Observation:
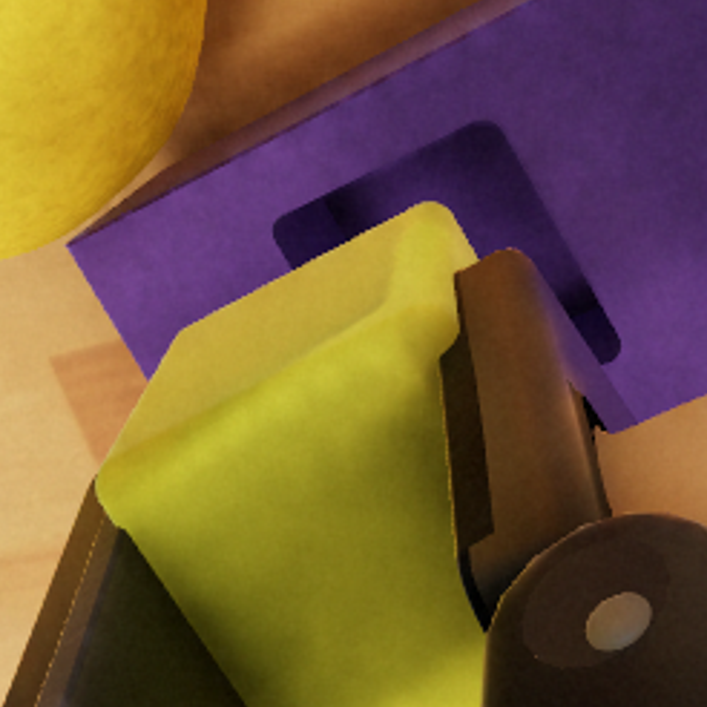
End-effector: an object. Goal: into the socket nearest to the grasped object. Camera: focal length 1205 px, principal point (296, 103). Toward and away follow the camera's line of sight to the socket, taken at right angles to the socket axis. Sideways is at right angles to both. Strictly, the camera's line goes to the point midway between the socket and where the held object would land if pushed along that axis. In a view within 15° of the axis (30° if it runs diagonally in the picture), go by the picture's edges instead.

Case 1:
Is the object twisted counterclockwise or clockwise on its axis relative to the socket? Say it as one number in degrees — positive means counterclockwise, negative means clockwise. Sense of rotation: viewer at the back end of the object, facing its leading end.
0.0
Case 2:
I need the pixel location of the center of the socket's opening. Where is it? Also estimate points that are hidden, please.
(440, 286)
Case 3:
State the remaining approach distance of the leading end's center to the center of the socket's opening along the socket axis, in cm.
2.50 cm
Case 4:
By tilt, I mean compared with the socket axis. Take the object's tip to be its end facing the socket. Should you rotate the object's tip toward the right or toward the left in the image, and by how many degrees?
Toward the right, 8.5°
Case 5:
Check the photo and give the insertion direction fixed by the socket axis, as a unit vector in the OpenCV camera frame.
[0.32, -0.27, 0.91]
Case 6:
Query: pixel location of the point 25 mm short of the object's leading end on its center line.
(360, 538)
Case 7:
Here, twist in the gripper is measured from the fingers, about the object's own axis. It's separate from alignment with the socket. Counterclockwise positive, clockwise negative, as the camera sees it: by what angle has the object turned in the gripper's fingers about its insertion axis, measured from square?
-2.2°
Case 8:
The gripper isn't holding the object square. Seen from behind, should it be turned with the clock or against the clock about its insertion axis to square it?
It should be turned against the clock.
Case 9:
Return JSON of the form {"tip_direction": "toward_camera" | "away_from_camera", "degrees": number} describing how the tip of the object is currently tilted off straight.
{"tip_direction": "away_from_camera", "degrees": 9.6}
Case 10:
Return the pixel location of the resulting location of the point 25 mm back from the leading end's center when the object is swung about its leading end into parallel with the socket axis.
(293, 556)
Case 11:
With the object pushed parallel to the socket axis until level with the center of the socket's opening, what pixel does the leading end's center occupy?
(438, 283)
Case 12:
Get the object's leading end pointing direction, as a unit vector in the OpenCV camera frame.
[0.12, -0.19, 0.97]
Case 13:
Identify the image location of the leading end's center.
(380, 392)
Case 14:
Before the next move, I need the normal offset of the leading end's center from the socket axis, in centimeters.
0.05 cm
